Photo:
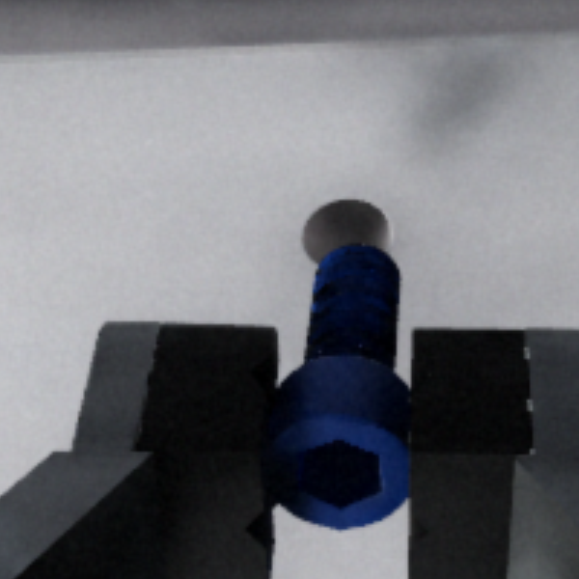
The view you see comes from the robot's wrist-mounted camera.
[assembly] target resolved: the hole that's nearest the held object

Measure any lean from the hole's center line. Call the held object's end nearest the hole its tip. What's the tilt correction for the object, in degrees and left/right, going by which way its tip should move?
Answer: 7° left
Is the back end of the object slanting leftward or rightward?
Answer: It slants leftward.
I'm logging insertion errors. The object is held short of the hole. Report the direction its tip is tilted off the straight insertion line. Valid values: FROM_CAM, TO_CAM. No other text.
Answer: FROM_CAM
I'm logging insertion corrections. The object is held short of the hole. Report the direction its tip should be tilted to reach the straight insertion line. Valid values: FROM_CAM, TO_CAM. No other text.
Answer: TO_CAM
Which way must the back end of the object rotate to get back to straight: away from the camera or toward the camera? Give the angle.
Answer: Away from the camera, 2°
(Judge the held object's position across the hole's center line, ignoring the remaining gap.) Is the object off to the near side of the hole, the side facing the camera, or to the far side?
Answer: near
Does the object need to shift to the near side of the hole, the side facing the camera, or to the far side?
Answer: far
